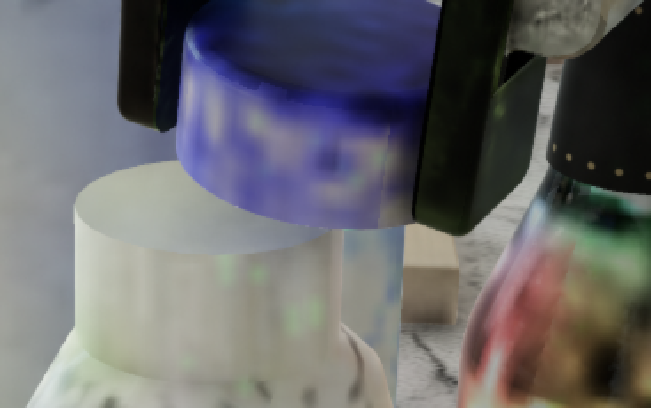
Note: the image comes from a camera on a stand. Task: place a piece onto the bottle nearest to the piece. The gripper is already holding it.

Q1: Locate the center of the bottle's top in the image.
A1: (209, 204)
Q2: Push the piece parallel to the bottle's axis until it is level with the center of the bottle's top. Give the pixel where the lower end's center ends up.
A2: (322, 221)
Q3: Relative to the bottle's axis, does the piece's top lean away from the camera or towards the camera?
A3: Towards
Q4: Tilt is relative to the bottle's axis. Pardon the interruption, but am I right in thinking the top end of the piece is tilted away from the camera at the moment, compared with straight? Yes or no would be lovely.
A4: No
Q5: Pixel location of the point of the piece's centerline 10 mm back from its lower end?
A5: (334, 88)
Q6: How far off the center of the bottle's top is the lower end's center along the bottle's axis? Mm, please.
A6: 8.7 mm
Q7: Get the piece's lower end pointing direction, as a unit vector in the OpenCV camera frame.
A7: [-0.09, 0.85, 0.51]
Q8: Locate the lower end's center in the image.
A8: (325, 158)
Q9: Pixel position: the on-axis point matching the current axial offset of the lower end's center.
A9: (211, 142)
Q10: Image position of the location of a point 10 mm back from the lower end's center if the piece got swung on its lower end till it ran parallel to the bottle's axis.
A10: (329, 85)
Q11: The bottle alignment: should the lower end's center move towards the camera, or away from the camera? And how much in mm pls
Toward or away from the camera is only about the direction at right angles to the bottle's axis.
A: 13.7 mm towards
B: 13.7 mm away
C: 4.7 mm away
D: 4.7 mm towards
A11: C
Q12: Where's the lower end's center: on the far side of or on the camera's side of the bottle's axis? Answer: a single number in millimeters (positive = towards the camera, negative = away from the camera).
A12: 4.7
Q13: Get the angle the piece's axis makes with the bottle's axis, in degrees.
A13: 8
